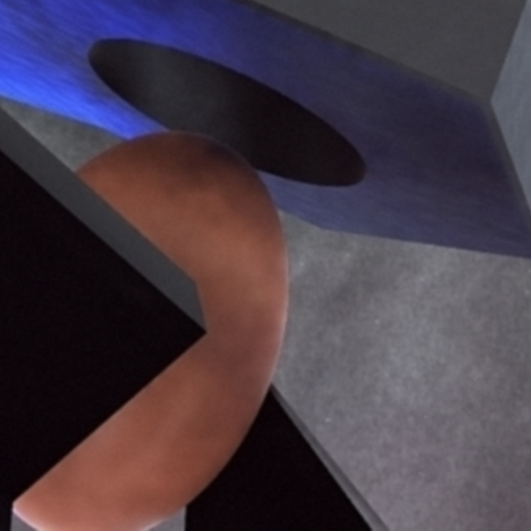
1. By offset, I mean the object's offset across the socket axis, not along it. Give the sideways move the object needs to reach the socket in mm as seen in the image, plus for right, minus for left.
-1 mm

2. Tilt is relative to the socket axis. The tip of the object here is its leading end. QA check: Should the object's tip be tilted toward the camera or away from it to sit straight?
The tip should be tilted 4° toward the camera.

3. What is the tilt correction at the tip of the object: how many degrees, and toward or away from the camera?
4° toward the camera
